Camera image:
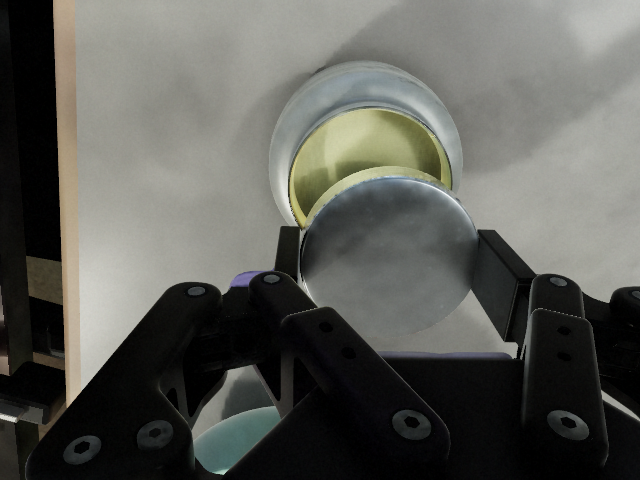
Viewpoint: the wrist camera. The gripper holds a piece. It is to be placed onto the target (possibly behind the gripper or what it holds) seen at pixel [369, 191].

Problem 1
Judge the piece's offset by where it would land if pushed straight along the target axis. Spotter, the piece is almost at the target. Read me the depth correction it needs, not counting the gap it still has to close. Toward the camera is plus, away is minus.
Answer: +23 mm

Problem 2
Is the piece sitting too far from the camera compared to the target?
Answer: Yes
